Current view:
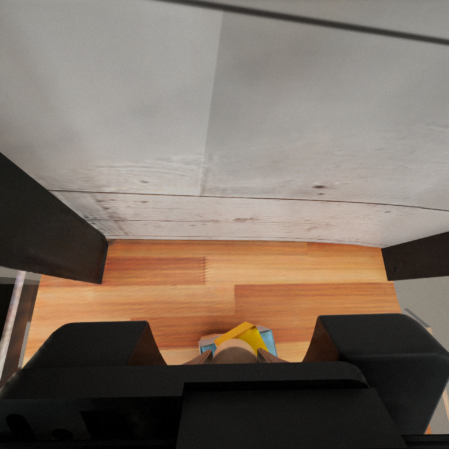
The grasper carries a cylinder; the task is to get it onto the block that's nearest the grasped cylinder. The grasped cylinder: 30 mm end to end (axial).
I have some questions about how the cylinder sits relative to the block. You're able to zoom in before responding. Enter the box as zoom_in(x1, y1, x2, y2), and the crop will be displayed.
zoom_in(180, 290, 330, 440)
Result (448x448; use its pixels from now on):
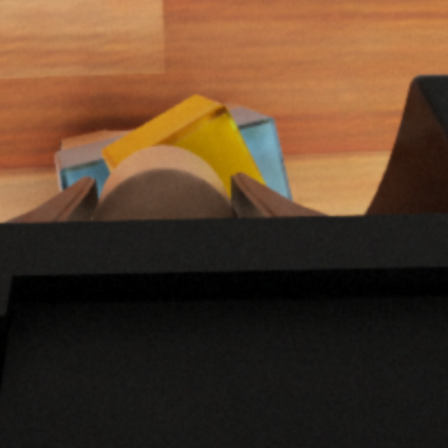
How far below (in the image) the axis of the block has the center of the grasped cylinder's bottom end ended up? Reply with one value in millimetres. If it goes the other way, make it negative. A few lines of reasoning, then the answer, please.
Leading end at (164, 218), block at (201, 198)
Gap along the axis ≈ 5.2 mm
Pushed straight on, it lands at (159, 212)
Its miss has a component of 12.8 px down in the image
Scale that way ≈ 4.99 px/mm
Offset = 12.8 / 4.99 = 2.6 mm
Final answer: 2.6
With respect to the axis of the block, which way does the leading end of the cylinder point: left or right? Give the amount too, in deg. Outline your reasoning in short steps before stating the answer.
Leading end at (164, 218)
10 mm back along its center line: (164, 230)
If it were straight, that would be at (173, 231)
The difference has a component of 9.3 px left
At about 4.85 px/mm, that's 9.3 / 4.85 = 1.9 mm
Its rear end leans asin(1.9 / 10) = 11° that way, so its leading end points right
Final answer: Right, 11 degrees
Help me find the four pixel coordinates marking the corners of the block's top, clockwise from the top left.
(113, 171), (226, 103), (288, 225), (174, 301)
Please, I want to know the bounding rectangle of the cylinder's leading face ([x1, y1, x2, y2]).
[97, 144, 232, 296]
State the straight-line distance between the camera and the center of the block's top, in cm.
18.6 cm
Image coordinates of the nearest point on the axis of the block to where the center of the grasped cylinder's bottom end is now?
(207, 203)
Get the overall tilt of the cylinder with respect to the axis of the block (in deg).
11 degrees
